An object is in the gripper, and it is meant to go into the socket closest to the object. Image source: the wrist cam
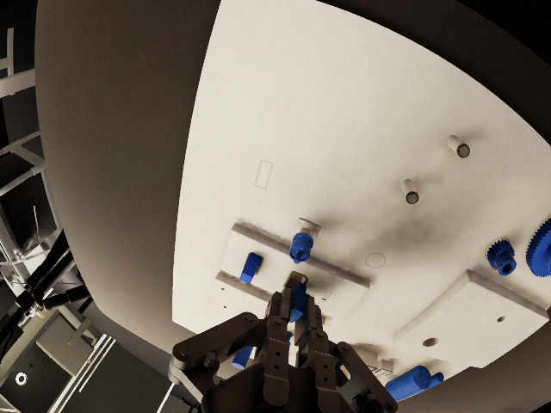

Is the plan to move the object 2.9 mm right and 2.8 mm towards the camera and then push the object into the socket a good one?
No. That move goes the wrong way. Swing the object's rear end 4 degrees left and 6 degrees towards the camera, pivoting on its leading end. Turn it 14 degrees counterclockwise, as seen from its rear end. Move the object 2.9 mm left and 2.8 mm towards the camera. Then slide it straight in.
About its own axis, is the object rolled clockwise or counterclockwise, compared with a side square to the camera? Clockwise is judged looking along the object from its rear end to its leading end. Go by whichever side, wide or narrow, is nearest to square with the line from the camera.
Clockwise
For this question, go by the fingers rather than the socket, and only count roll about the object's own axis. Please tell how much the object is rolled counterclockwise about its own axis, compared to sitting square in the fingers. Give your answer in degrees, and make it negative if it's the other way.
-14
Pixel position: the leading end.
(298, 288)
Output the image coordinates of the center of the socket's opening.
(295, 282)
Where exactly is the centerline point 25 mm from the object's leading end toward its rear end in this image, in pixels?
(292, 315)
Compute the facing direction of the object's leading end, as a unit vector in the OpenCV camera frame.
[0.21, -0.61, 0.76]
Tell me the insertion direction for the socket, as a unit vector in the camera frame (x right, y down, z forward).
[0.26, -0.51, 0.82]
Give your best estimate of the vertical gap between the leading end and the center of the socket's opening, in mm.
3.0 mm
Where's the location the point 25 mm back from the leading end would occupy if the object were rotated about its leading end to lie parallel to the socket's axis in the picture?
(291, 312)
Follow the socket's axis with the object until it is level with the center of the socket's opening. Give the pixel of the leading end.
(298, 285)
